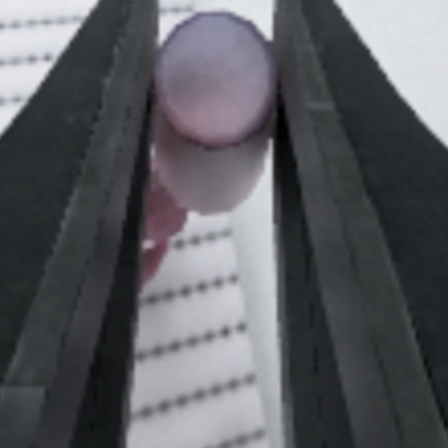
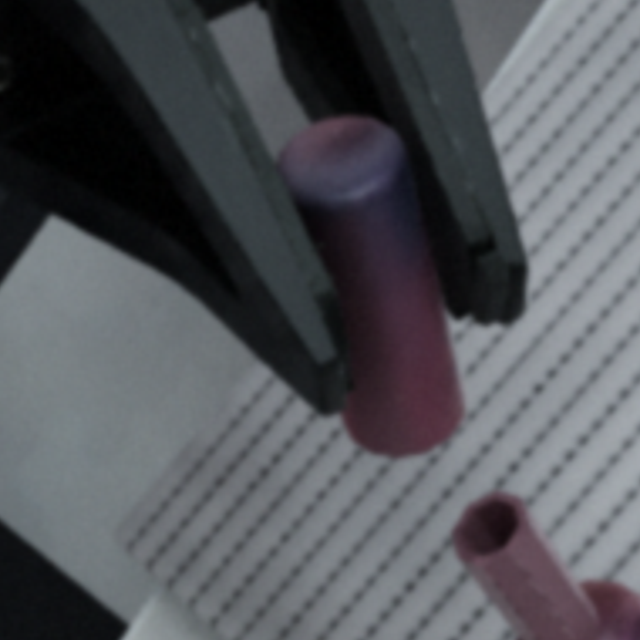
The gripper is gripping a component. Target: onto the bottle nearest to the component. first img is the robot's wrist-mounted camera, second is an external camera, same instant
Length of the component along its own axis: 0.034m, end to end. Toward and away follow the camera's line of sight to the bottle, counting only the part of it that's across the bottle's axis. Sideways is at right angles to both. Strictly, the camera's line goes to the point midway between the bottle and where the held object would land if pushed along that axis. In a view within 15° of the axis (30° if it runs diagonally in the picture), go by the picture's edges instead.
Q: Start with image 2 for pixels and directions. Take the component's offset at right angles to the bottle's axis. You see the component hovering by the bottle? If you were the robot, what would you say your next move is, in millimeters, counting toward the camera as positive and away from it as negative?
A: -2.6 mm
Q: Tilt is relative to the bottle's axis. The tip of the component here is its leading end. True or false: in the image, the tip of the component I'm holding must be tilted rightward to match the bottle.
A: True
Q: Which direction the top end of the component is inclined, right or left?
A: It is inclined to the right.
